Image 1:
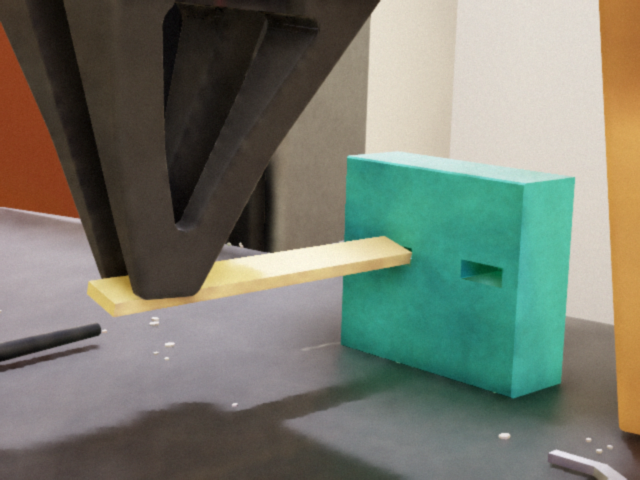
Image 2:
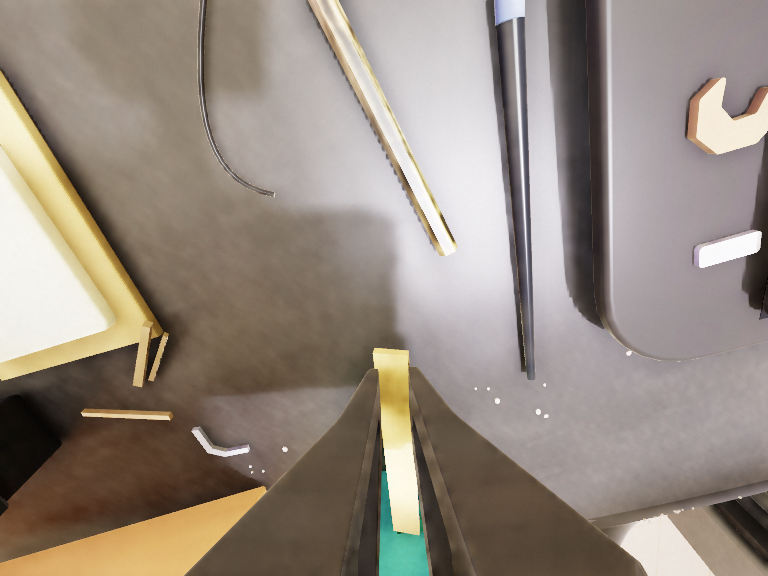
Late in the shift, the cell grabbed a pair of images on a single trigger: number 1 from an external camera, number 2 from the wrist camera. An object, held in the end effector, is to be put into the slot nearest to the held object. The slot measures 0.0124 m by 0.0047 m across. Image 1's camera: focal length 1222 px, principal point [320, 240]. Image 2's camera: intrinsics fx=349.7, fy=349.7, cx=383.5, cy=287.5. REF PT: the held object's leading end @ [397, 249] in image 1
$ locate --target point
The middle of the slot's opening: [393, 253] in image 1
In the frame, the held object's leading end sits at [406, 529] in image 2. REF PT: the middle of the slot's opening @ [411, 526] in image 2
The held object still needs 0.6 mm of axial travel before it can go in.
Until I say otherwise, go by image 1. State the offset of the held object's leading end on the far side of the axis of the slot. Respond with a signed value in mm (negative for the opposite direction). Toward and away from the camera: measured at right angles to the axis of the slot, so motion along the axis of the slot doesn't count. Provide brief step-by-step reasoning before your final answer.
Image 1: leading end at [397, 249], slot at [393, 253]
Image 2: leading end at [406, 529], slot at [411, 526]
Let g be the gap along the axis, d the offset away from image 1's camera, and s the offset downward in image 1
s ≈ -0.8 mm
In image 1 it looks -1.3 mm out along the axis: 0.69 g + 0.72 d = -1.3
In image 2 it looks -2.0 mm across the axis (right is positive): 0.95 d - 0.32 s = -2.0
Solving: g = 0.6 mm, d = -2.4 mm
So: -2.4

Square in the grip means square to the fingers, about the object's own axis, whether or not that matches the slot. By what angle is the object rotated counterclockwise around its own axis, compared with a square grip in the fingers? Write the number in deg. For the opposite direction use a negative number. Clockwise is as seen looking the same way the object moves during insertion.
-11

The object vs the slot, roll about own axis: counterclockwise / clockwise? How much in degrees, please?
14° clockwise

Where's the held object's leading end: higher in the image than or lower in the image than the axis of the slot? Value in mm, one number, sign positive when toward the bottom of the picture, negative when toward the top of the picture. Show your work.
Leading end at [397, 249], slot at [393, 253]
Gap along the axis ≈ 0.6 mm
Pushed straight in, it lands at [399, 249]
Its miss has a component of 3.3 px toward the top of the picture
Scale that way ≈ 3.99 px/mm
Offset = 3.3 / 3.99 = 0.8 mm
So: -0.8

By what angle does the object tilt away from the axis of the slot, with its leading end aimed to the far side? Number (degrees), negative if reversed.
-1
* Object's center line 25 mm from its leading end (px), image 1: [324, 261]
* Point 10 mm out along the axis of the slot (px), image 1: [365, 258]
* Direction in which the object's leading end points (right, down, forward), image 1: [0.73, -0.11, 0.67]
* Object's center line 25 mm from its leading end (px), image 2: [403, 488]
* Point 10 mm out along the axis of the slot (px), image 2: [409, 510]
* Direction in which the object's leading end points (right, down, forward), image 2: [0.08, 0.91, 0.40]
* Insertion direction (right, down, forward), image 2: [0.09, 0.91, 0.40]
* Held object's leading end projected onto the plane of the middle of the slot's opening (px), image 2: [406, 530]

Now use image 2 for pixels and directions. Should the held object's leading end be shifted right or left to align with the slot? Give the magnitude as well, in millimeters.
2.0 mm right

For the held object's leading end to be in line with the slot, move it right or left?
Right
